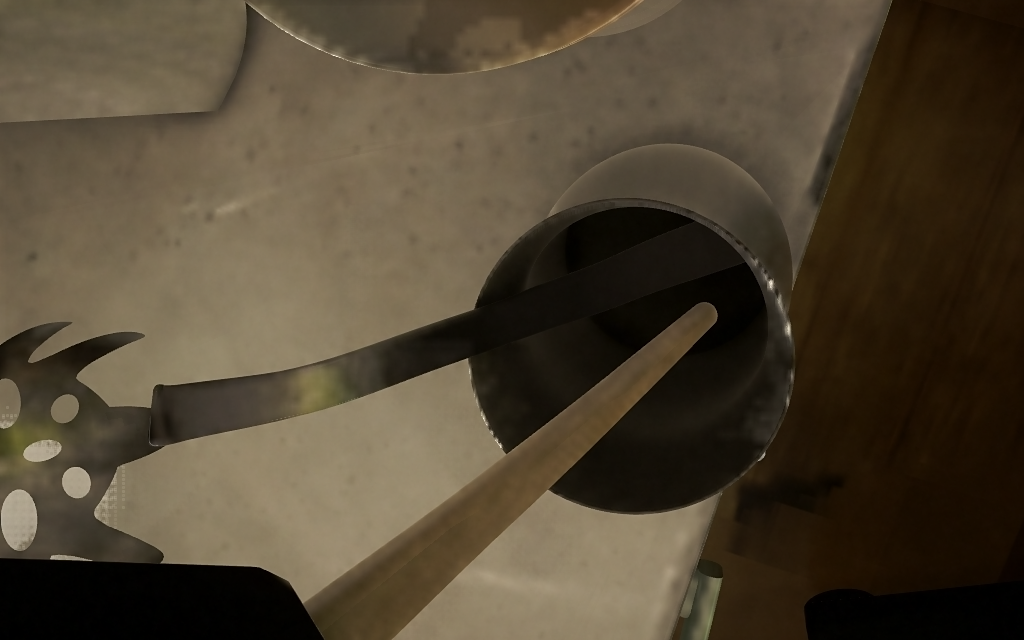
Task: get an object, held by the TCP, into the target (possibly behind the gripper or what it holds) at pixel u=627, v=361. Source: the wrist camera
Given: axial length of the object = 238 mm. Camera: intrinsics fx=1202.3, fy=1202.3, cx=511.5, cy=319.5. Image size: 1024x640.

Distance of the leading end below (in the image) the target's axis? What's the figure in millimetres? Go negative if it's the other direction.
-17

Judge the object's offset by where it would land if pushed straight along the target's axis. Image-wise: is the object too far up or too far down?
Too far up

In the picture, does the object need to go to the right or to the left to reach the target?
It needs to go to the left.

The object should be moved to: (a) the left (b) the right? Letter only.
a

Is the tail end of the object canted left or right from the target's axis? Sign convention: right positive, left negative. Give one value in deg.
-6

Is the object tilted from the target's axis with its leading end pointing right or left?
right
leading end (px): (705, 314)
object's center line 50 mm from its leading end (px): (667, 346)
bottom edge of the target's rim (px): (623, 511)
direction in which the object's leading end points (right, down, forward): [0.29, -0.12, 0.95]

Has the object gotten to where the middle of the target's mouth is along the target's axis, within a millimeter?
no
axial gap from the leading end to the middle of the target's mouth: 22 mm
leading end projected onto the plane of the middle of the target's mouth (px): (709, 294)
